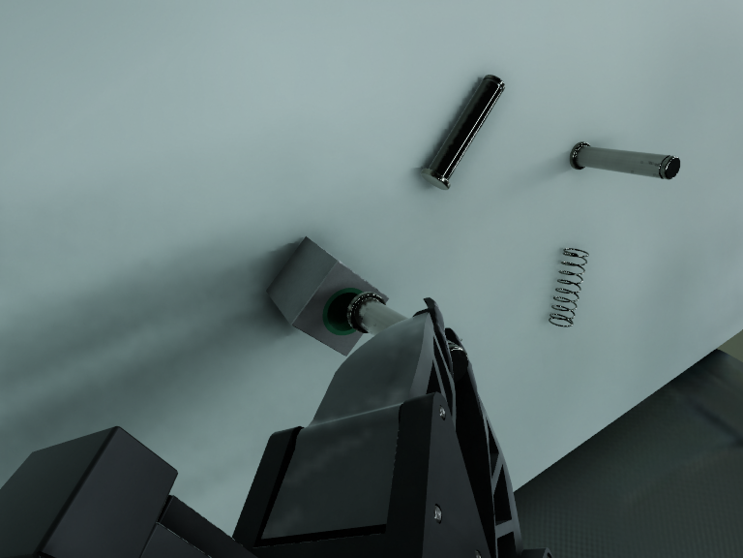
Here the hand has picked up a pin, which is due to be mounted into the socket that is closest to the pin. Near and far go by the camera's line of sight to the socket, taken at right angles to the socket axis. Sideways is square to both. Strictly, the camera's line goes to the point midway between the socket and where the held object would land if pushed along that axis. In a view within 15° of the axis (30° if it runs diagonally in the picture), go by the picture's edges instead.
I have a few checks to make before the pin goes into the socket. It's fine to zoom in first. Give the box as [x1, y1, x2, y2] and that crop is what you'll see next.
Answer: [280, 240, 420, 380]
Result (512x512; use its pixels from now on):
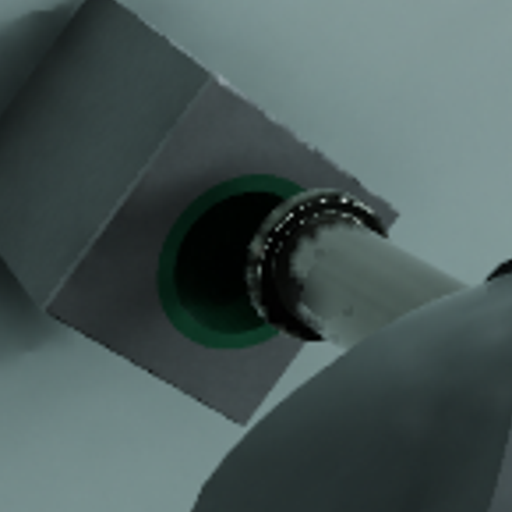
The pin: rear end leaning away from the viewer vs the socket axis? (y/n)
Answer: No
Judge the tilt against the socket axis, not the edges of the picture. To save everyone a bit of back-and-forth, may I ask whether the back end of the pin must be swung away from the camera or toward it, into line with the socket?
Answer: Away
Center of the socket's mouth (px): (245, 263)
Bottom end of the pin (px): (313, 261)
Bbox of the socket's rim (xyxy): [174, 191, 313, 333]
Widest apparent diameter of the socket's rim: 154 px
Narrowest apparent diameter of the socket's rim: 127 px
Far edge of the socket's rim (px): (291, 305)
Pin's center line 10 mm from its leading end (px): (355, 288)
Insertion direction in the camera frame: [-0.44, -0.33, 0.83]
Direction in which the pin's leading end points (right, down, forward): [-0.44, -0.21, 0.88]
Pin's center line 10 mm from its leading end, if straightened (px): (356, 299)
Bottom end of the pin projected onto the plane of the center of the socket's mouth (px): (255, 209)
